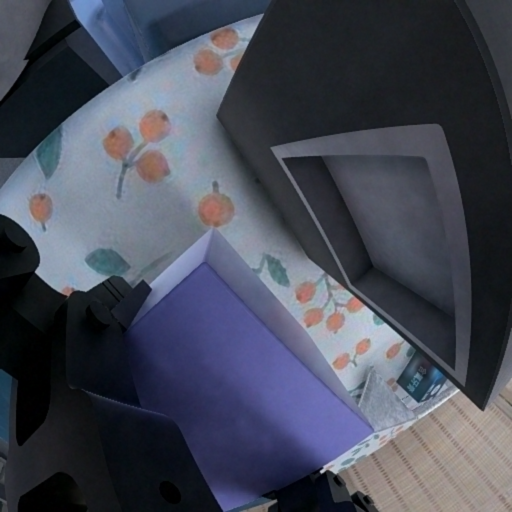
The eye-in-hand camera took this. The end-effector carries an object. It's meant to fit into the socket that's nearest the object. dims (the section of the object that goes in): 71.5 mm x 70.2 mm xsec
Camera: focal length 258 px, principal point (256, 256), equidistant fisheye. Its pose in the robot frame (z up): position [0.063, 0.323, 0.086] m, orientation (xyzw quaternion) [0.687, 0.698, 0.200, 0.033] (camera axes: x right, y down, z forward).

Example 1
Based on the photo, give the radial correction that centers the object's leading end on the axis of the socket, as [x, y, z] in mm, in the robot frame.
[0.3, 0.2, 2.0]

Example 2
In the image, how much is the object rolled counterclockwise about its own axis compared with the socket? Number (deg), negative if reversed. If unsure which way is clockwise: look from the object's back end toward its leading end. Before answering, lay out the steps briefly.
Across its leading end, its midline runs from (211, 234) to (335, 370)
Matched to the socket, that would run from (211, 238) to (328, 362)
So it's rolled about 10° counterclockwise
=> 10

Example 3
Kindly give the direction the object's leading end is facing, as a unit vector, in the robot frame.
[-0.66, 0.75, -0.01]

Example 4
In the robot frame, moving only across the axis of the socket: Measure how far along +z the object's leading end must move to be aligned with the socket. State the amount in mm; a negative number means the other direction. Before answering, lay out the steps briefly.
Move toward the bottom of the picture ≈ 1.5 mm, along [0.63, 0.47, 0.62]
Move to the far side ≈ -1.3 mm, along [0.49, 0.37, -0.79]
z: 1.5 × 0.62 + -1.3 × -0.79 = 2.0 mm
=> 2.0

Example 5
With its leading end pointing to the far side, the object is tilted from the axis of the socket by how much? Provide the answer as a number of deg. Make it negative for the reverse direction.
-2

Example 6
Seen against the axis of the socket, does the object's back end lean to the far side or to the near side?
Far side
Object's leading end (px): (283, 314)
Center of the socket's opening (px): (370, 254)
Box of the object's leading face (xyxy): [203, 225, 376, 431]
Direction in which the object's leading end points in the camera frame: [0.76, -0.65, -0.02]
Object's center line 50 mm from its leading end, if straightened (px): (172, 386)
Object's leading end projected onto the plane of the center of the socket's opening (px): (366, 251)
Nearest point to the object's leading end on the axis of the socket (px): (285, 318)
